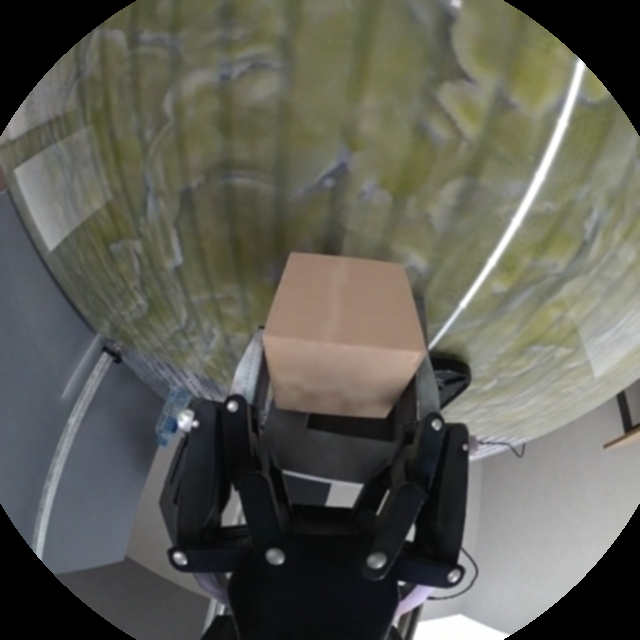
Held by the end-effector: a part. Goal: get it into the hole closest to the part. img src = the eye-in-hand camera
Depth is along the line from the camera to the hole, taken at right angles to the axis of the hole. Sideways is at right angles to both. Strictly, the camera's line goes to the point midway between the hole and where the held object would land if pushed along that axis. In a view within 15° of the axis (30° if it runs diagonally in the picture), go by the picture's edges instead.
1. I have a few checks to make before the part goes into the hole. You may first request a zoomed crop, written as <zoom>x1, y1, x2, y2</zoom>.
<zoom>170, 230, 450, 510</zoom>
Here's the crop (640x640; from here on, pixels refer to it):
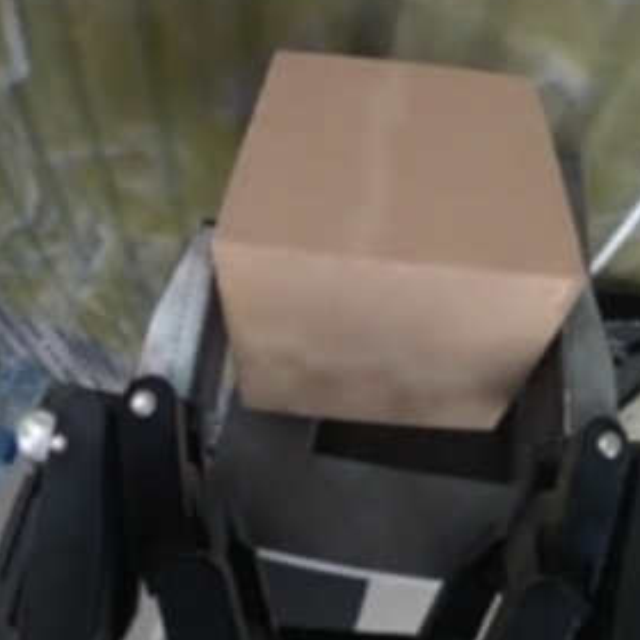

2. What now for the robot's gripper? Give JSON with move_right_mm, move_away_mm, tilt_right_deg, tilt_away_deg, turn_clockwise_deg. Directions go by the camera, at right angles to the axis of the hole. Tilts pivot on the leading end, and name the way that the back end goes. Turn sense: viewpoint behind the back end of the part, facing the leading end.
{"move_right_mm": 21.3, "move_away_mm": -3.1, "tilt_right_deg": 2, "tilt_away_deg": -6, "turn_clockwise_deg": 6}

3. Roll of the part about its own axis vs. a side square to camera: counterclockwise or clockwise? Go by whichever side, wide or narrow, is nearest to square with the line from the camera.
Counterclockwise
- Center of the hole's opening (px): (444, 363)
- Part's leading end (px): (375, 320)
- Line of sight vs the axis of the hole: 26.1°
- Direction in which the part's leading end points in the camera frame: [-0.06, 0.70, 0.71]
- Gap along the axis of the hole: 0.004 m
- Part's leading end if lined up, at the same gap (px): (448, 357)
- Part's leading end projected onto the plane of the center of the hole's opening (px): (374, 327)
